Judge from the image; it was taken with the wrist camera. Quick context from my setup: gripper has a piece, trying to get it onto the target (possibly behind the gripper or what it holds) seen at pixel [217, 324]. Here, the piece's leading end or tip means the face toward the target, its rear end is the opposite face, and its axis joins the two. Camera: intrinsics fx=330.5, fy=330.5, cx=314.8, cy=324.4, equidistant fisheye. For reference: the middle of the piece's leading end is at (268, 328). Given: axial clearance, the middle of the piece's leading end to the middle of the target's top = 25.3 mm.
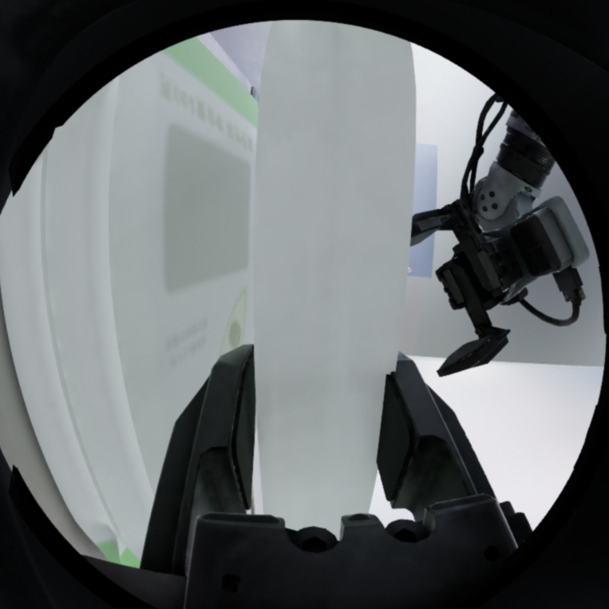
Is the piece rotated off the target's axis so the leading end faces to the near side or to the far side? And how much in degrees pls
near side, 13°
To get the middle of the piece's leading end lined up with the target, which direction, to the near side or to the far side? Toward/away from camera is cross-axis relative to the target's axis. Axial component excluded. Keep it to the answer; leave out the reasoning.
far side
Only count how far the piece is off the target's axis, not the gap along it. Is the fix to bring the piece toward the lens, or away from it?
Away from the lens, 2.7 mm.
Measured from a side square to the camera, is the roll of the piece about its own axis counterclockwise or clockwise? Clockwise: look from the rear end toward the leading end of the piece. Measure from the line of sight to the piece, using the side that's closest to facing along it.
counterclockwise
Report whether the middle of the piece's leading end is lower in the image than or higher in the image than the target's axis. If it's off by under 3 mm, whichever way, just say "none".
none
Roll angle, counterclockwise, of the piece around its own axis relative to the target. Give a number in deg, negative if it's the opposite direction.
2
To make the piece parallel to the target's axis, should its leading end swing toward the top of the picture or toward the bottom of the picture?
up
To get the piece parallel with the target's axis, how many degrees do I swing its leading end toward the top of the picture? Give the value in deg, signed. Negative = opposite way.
4
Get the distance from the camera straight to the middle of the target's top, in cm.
15.3 cm
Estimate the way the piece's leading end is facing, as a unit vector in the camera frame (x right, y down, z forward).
[-1.00, -0.01, -0.09]
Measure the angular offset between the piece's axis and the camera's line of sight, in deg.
87°
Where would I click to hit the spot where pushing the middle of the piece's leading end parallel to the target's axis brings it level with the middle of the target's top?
(215, 324)
